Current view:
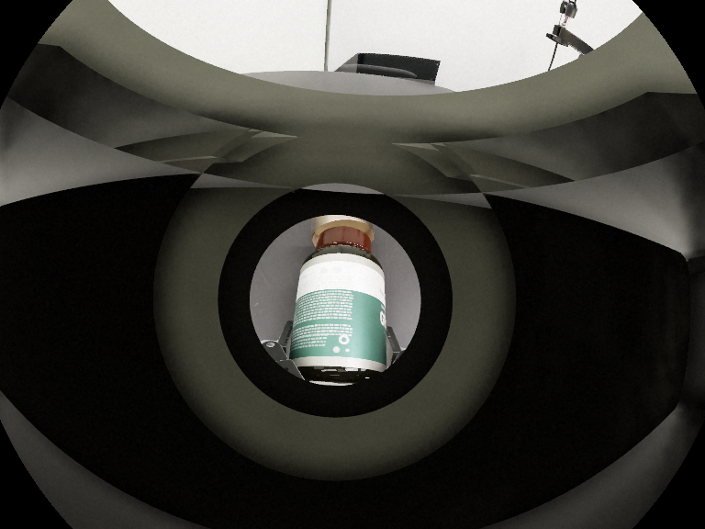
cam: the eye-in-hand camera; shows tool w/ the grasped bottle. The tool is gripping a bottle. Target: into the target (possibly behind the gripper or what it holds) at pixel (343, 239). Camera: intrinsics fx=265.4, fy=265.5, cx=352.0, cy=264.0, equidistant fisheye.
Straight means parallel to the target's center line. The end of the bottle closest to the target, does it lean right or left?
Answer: It leans right.
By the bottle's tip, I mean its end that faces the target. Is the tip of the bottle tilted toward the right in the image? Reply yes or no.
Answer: yes
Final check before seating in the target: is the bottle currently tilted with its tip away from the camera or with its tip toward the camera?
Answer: It is tilted with its tip 5° away from the camera.
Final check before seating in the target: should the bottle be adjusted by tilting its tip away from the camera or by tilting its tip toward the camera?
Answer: It should be adjusted by tilting its tip 5° toward the camera.
